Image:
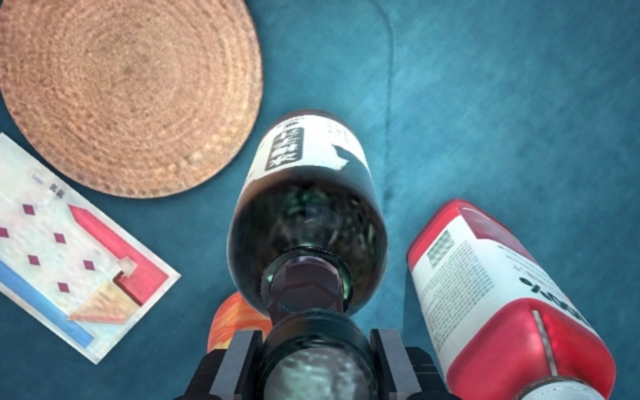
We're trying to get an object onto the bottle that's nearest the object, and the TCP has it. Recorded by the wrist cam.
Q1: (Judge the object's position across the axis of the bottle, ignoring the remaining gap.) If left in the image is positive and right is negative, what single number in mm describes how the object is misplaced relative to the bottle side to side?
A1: -2.9 mm
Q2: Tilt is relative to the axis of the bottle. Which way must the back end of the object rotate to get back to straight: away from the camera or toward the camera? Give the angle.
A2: Away from the camera, 9°
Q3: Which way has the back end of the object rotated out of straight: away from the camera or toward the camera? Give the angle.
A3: Toward the camera, 9°
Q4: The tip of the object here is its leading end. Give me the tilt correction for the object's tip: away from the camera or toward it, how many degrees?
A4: Toward the camera, 9°
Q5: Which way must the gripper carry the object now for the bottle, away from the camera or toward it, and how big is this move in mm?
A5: Away from the camera, 4.4 mm.
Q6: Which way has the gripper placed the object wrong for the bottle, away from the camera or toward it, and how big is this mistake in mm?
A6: Toward the camera, 4.4 mm.
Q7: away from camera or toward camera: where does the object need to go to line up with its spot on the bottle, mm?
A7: away from camera, 4.4 mm
